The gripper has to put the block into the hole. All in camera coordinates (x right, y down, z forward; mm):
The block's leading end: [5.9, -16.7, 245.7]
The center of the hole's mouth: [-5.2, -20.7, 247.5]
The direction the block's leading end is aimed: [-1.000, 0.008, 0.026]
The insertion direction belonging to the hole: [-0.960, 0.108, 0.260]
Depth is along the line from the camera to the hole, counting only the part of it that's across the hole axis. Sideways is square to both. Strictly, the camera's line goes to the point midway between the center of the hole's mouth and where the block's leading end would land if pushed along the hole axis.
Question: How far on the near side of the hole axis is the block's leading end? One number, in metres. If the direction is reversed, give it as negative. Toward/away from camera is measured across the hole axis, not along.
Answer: -0.001
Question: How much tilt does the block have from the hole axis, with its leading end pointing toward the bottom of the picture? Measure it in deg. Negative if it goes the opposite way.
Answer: -7
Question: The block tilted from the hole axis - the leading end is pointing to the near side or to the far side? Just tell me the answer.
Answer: near side
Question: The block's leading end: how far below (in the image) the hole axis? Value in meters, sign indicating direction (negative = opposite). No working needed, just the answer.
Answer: +0.005
